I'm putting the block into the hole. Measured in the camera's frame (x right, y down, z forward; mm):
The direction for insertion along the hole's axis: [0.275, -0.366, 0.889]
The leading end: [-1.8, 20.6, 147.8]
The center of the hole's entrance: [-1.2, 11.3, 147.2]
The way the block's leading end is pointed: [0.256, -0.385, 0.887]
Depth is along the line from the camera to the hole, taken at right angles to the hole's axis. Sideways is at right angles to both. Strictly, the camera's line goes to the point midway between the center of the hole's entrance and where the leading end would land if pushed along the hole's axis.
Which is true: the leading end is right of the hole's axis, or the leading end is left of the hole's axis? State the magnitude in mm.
Right, 4.3 mm
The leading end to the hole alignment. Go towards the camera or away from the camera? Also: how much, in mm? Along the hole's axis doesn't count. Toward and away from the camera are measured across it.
Towards, 7.7 mm
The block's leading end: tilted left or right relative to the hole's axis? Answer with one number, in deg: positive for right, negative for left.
-1
